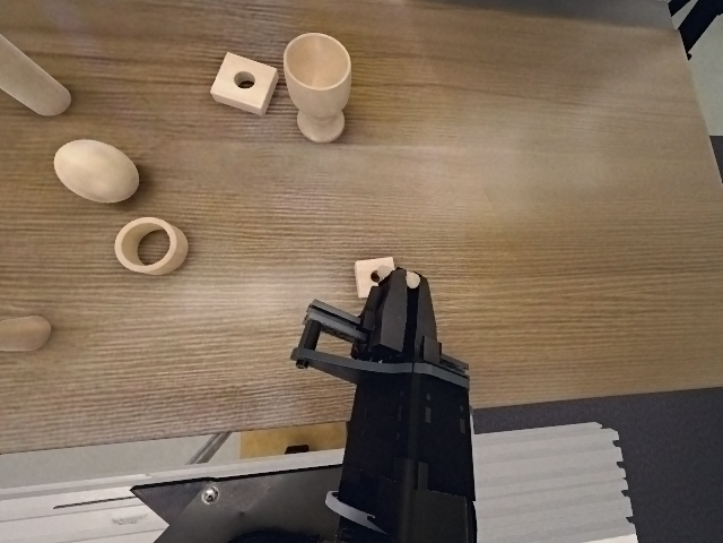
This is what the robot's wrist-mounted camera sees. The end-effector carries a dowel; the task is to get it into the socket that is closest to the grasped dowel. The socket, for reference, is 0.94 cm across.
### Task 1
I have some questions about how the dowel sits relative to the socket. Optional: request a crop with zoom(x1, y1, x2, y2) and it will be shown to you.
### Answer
zoom(310, 210, 430, 330)
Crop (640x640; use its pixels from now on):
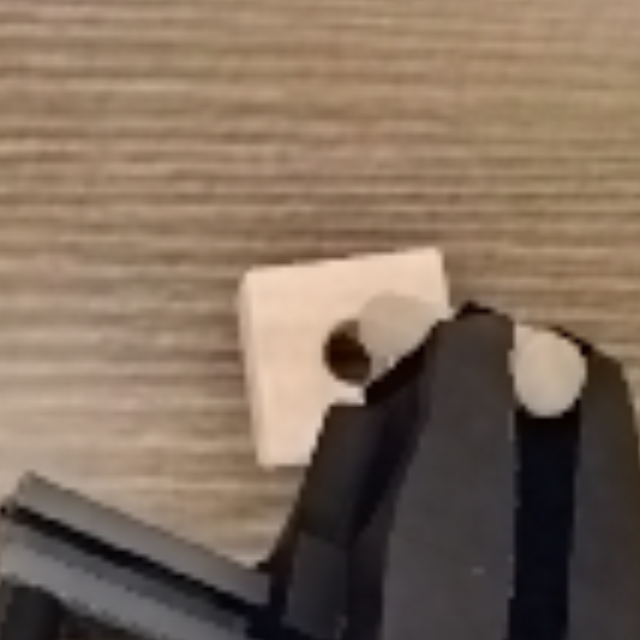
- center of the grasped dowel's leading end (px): [386, 323]
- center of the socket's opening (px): [357, 351]
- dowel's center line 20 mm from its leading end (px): [441, 338]
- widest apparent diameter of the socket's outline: 68 px
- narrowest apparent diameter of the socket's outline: 65 px
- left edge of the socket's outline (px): [323, 350]
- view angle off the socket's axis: 13°
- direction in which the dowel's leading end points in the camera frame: [-0.28, -0.10, 0.96]

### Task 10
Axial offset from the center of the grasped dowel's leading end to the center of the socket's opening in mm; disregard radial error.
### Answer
Hard to tell when looking along the axis: roughly 0 to 21 mm. A side view would settle it.
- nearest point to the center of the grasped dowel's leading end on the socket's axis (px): [363, 346]
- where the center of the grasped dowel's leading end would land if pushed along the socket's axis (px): [380, 327]

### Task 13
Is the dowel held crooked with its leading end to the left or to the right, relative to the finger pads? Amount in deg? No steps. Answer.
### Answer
1° right

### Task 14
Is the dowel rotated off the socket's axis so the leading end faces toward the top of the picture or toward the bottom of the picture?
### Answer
up

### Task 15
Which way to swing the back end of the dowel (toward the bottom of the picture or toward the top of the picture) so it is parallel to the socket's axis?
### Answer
up

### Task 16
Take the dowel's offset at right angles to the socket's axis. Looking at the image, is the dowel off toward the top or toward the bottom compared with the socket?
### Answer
It's off toward the top of the image.

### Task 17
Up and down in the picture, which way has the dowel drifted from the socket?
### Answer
Up

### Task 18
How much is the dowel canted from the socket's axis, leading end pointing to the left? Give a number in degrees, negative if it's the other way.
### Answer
10
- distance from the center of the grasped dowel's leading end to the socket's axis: 5.0 mm
